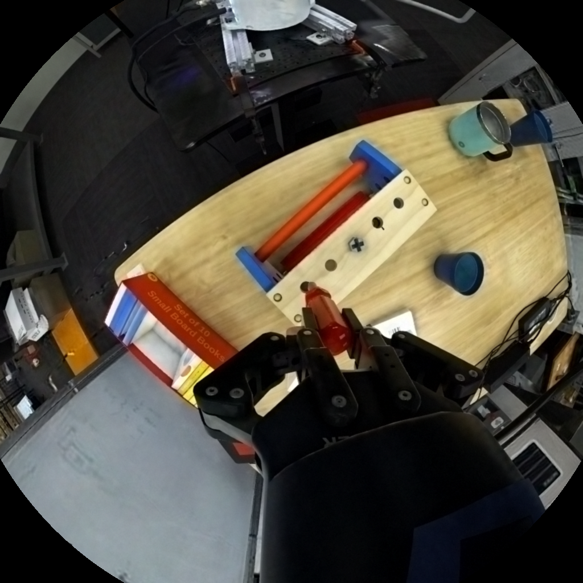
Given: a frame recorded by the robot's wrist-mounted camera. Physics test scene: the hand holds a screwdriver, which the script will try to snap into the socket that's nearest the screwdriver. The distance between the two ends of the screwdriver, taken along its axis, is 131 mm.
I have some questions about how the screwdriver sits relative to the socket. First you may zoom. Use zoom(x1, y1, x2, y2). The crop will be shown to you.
zoom(260, 240, 360, 340)
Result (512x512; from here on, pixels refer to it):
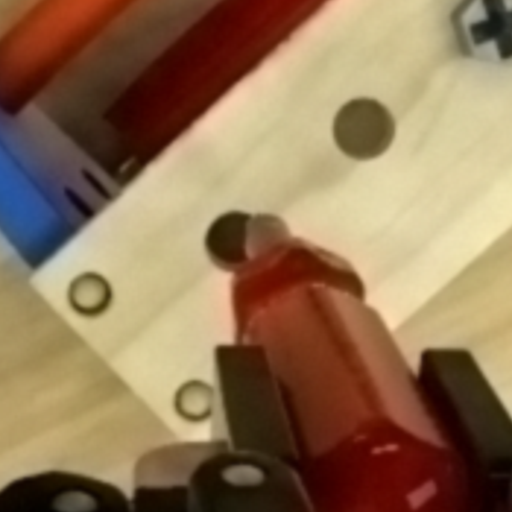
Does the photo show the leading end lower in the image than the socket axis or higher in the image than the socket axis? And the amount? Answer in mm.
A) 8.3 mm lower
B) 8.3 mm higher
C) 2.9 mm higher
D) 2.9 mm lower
B
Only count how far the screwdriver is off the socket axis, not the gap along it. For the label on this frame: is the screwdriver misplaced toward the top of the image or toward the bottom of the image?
Top
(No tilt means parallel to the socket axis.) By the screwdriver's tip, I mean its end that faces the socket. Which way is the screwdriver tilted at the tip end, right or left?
Left
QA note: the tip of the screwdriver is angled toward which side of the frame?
Left
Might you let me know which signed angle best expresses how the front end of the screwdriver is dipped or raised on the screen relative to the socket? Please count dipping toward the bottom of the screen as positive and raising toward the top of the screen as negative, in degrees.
-5.0°
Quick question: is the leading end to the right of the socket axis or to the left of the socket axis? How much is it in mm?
4.5 mm right
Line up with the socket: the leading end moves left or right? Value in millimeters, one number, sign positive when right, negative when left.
-4.5
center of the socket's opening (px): (236, 242)
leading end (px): (260, 221)
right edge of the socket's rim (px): (267, 242)
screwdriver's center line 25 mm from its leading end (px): (274, 255)
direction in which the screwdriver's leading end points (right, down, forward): [-0.04, -0.31, 0.95]
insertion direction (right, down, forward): [0.02, -0.23, 0.97]
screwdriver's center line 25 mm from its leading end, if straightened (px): (267, 245)
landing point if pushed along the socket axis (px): (255, 208)
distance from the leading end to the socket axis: 9.4 mm
